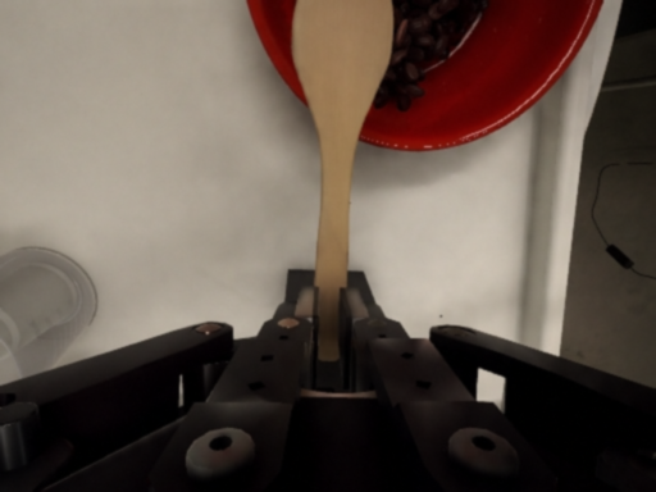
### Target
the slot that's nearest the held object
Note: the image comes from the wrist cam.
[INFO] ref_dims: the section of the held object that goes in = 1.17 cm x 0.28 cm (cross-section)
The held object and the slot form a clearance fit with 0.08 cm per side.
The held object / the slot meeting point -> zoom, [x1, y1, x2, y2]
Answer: [260, 270, 420, 430]
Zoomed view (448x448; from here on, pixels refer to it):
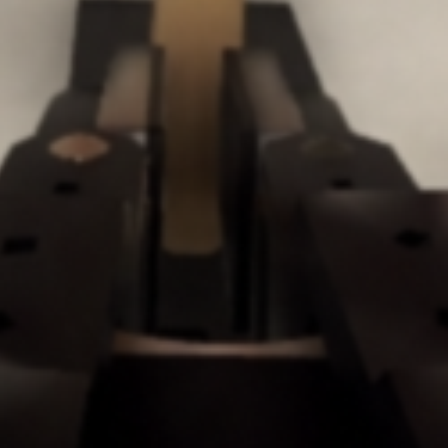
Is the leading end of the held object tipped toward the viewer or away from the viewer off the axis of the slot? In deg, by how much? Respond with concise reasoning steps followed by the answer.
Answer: If it were straight, the held object would be seen about 55° from end-on
It's seen about 56° from end-on
Its back end leans 56 - 55 = 1° away from the viewer, so its leading end points toward the viewer
So: toward, 1 degree
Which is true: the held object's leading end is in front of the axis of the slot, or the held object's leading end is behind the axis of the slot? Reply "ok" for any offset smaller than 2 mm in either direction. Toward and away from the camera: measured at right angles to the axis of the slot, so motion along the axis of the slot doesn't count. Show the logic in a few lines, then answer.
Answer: Leading end at [189, 252], slot at [160, 338]
Gap along the axis ≈ 10.6 mm
Pushed straight in, it lands at [185, 317]
Its miss has a component of 23.1 px away from the viewer
Scale that way ≈ 4.84 px/mm
Offset = 23.1 / 4.84 = 4.8 mm
So: behind
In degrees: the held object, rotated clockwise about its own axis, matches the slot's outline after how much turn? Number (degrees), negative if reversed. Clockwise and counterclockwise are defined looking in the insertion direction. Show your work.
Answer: Across its leading end, its midline runs from [158, 250] to [220, 253]
Matched to the slot, that would run from [158, 252] to [220, 252]
So it's rolled about 4° clockwise
So: -4
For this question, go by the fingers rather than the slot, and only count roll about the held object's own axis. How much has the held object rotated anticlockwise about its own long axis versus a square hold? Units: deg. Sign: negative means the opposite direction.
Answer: -1
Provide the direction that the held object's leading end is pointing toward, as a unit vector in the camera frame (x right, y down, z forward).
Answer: [-0.04, 0.95, 0.29]
